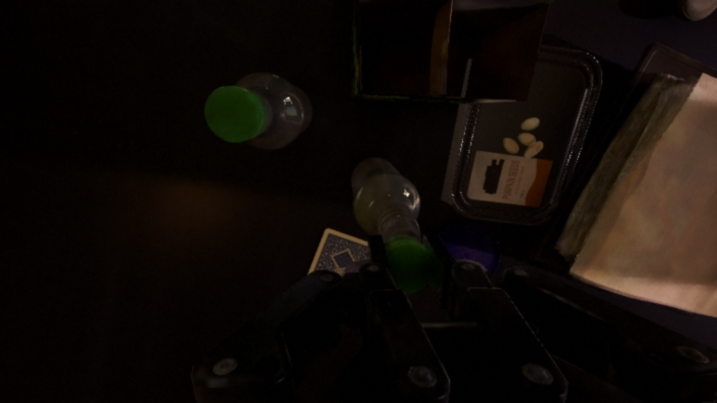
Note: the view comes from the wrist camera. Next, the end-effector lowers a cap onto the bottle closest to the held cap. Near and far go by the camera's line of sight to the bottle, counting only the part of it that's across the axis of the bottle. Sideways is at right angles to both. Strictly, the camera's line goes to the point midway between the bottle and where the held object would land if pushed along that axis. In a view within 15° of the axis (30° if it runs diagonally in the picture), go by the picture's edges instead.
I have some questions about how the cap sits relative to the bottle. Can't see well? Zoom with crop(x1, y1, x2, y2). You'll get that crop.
crop(340, 200, 440, 300)
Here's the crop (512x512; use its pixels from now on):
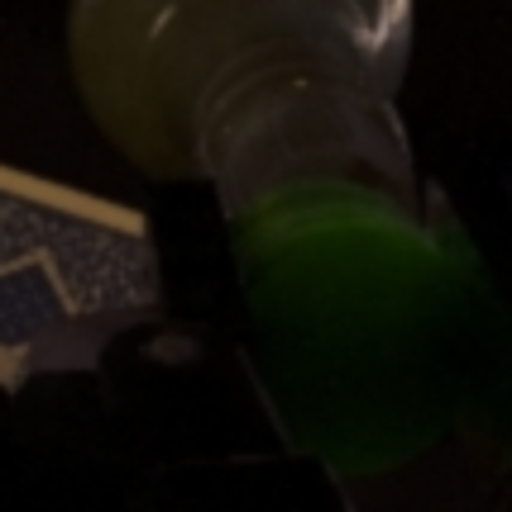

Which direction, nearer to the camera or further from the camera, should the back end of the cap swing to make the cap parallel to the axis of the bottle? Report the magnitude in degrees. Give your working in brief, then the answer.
If it were straight, the cap would be seen about 29° from end-on
It's seen about 21° from end-on
Its back end leans 29 - 21 = 8° nearer to the camera, so its leading end points further from the camera
Final answer: Further, 8°

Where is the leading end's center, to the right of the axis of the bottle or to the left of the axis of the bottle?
Left

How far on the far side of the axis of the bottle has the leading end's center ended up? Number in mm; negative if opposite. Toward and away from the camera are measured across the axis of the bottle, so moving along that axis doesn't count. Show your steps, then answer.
Leading end at (318, 293), bottle at (331, 226)
Gap along the axis ≈ 4.7 mm
Pushed straight on, it lands at (310, 274)
Its miss has a component of 35.5 px further from the camera
Scale that way ≈ 8.4 px/mm
Offset = 35.5 / 8.4 = 4.2 mm
Final answer: 4.2

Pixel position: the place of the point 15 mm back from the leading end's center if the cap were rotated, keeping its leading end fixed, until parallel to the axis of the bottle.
(348, 365)

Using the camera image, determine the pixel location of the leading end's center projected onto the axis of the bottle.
(340, 245)
